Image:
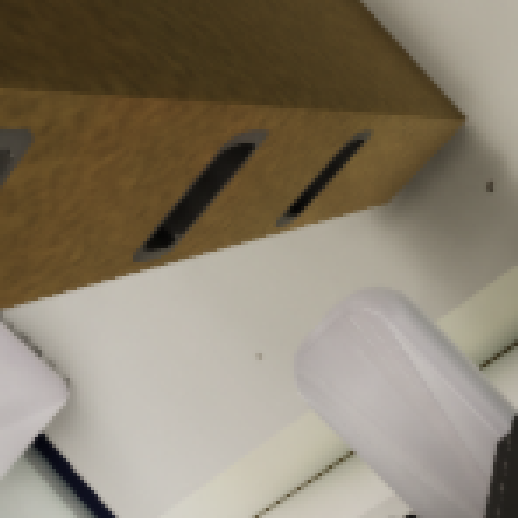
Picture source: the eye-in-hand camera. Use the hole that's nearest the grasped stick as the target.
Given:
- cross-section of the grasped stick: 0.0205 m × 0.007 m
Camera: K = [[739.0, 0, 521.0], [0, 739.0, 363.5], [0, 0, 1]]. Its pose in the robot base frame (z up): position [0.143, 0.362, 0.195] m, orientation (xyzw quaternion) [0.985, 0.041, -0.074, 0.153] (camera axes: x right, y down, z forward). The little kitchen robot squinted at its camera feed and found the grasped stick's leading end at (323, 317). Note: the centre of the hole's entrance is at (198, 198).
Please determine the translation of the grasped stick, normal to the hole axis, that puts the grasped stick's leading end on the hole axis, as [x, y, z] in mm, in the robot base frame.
[-4.2, -4.5, -10.1]
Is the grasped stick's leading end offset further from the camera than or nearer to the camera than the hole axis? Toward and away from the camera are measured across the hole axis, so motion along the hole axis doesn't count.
nearer
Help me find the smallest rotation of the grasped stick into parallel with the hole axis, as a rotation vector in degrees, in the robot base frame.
[0, 0, 0]
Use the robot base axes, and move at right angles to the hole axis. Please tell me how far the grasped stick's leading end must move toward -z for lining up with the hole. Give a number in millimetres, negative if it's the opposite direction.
10.1
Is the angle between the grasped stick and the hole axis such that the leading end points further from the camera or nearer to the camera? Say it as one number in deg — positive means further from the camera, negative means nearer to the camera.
-0.7
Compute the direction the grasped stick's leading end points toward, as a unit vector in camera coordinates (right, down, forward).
[-0.68, -0.72, -0.12]
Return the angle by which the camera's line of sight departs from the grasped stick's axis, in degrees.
84.3°
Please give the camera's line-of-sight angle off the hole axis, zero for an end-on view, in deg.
71.8°
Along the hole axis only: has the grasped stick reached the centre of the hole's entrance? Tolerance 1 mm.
no
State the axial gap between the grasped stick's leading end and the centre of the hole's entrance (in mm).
25.5 mm
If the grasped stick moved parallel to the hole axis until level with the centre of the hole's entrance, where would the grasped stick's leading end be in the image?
(181, 171)
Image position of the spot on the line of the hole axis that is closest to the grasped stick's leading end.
(325, 328)
